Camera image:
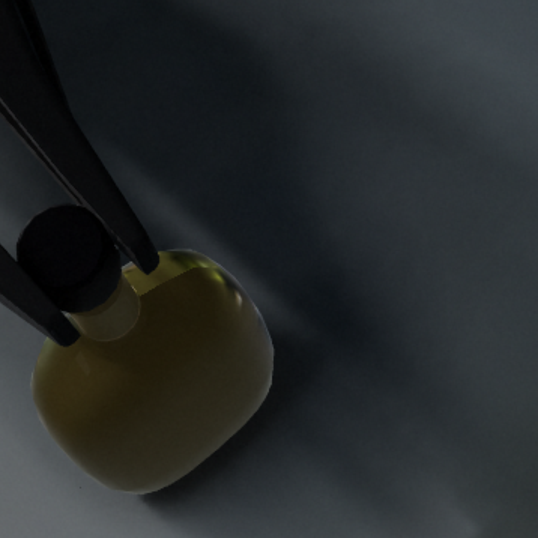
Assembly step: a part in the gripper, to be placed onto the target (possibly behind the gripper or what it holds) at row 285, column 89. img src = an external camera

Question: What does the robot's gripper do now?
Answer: Swing the part's rear end 6° left and 8° up in the image, pivoting on its leading end. Then push it straight on.
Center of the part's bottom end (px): (77, 269)
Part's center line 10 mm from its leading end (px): (65, 253)
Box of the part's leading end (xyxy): [32, 225, 122, 314]
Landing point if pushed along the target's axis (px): (88, 285)
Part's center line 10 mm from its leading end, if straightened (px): (59, 246)
